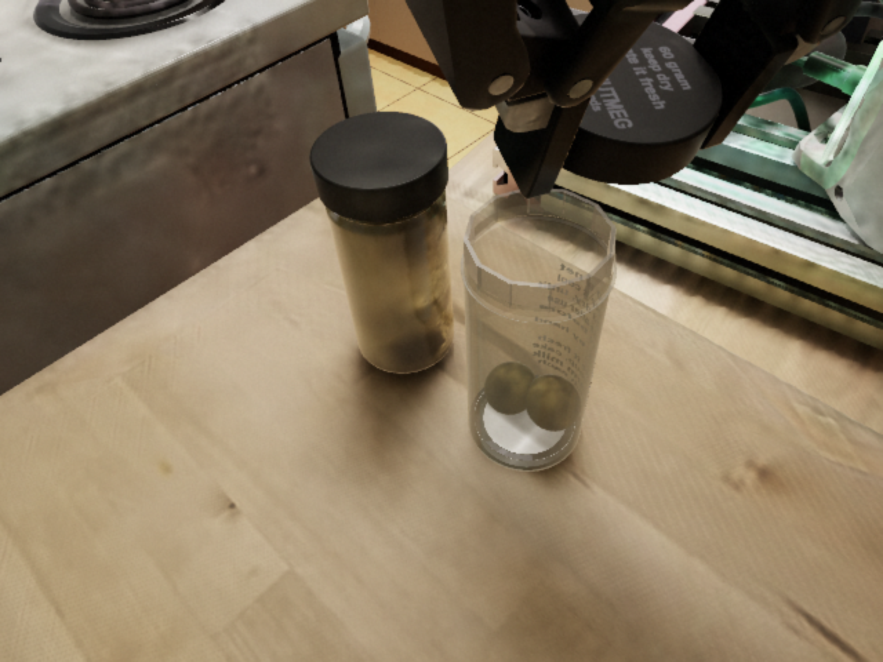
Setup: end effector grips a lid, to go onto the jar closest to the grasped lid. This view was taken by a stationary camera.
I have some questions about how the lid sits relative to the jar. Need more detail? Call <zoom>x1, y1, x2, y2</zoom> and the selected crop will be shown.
<zoom>393, 0, 883, 490</zoom>
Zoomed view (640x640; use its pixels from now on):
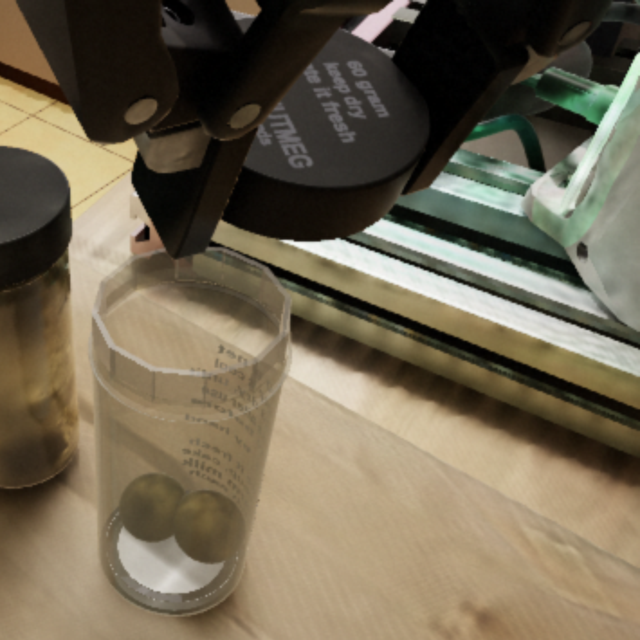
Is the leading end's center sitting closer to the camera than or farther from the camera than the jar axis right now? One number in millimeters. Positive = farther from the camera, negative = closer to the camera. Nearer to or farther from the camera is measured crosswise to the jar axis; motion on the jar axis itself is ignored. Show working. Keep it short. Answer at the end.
Leading end at (279, 150), jar at (190, 305)
Gap along the axis ≈ 30.6 mm
Pushed straight on, it lands at (262, 269)
Its miss has a component of 42.0 px farther from the camera
Scale that way ≈ 2.86 px/mm
Offset = 42.0 / 2.86 = 14.7 mm
Answer: 14.7
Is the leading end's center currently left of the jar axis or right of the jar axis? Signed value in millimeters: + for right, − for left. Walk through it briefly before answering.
Leading end at (279, 150), jar at (190, 305)
Gap along the axis ≈ 30.6 mm
Pushed straight on, it lands at (262, 269)
Its miss has a component of 67.6 px right
Scale that way ≈ 4.47 px/mm
Offset = 67.6 / 4.47 = 15.1 mm
Answer: 15.1
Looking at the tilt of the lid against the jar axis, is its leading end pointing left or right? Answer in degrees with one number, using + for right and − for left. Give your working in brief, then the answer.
Leading end at (279, 150)
10 mm back along its center line: (294, 109)
If it were straight, that would be at (286, 104)
The difference has a component of 9.0 px right
At about 5.26 px/mm, that's 9.0 / 5.26 = 1.7 mm
Its rear end leans asin(1.7 / 10) = 10° that way, so its leading end points left
Answer: -10
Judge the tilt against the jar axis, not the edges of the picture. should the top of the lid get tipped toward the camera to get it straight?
no
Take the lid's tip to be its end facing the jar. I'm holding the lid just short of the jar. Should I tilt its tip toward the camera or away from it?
Toward the camera.
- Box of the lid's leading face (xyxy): [157, 70, 401, 242]
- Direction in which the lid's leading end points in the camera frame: [-0.08, 0.50, 0.86]
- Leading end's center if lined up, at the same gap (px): (198, 187)
